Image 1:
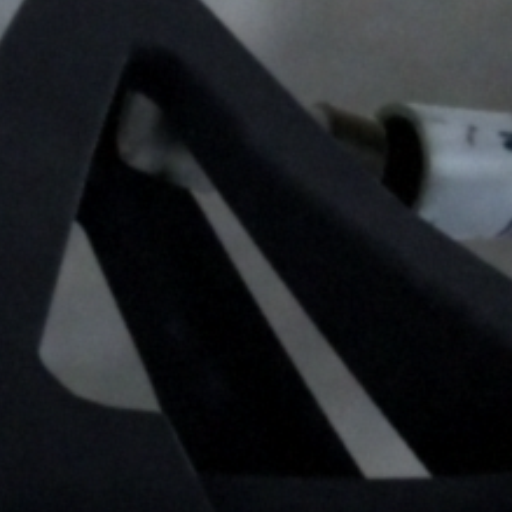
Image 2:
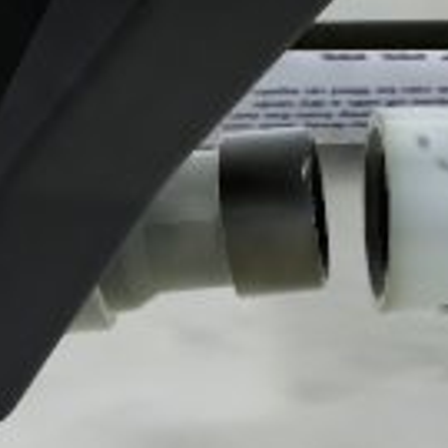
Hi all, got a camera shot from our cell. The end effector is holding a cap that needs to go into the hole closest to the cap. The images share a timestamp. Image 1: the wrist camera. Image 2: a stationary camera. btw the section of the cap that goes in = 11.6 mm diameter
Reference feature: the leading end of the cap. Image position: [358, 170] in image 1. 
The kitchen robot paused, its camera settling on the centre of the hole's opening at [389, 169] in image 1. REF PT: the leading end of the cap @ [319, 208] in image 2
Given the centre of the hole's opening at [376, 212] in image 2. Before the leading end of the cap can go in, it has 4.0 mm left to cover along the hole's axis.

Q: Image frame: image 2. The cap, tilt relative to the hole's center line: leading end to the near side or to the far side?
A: Near side

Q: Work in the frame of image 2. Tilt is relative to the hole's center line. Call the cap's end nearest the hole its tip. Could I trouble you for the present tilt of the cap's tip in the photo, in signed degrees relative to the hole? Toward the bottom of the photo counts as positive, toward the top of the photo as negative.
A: -5°

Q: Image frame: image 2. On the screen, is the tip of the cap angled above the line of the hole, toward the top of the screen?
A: Yes

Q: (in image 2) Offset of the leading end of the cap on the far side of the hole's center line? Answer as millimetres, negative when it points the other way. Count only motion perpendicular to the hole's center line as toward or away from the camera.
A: -0.4

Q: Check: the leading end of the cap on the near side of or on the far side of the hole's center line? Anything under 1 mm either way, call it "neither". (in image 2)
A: neither

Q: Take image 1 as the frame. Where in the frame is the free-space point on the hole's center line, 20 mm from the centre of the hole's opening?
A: [219, 153]

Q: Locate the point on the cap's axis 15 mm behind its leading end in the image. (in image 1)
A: [229, 129]

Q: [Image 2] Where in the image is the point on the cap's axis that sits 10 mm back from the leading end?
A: [177, 223]

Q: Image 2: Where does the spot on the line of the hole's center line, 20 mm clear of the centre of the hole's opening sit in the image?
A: [88, 217]

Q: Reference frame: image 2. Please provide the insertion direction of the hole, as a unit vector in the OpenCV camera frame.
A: [0.98, -0.03, 0.21]

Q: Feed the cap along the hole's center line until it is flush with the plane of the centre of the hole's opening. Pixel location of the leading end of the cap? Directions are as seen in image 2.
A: [376, 207]

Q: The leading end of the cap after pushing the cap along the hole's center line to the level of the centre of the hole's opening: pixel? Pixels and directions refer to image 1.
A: [390, 172]
